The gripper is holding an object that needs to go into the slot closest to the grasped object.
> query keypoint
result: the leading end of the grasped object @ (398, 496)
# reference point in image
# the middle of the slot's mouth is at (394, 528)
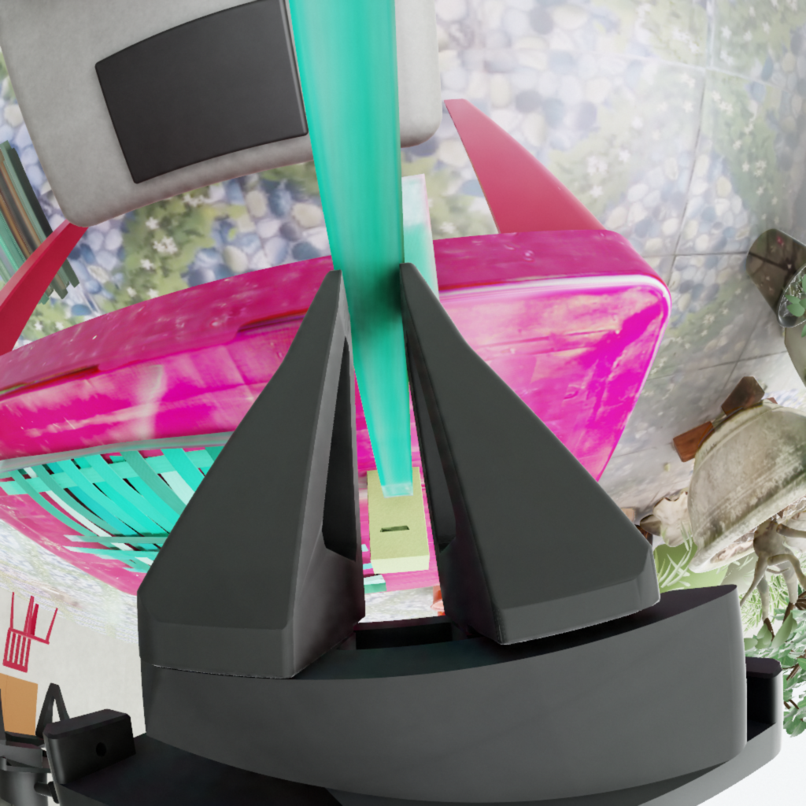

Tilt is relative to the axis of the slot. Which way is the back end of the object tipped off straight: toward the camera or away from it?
The back end is tipped toward the camera.
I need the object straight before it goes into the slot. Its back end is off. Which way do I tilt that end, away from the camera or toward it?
Away from the camera.
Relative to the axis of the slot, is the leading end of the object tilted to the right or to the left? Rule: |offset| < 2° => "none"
none
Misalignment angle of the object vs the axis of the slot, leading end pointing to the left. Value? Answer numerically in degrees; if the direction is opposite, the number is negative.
-1
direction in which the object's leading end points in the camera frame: [0.03, 0.52, 0.85]
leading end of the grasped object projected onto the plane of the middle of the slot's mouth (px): (400, 518)
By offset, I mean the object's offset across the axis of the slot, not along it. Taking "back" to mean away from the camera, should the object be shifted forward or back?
forward
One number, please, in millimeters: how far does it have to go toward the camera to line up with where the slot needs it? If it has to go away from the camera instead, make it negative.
+6.0 mm
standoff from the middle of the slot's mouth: 28.6 mm
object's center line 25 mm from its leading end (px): (396, 480)
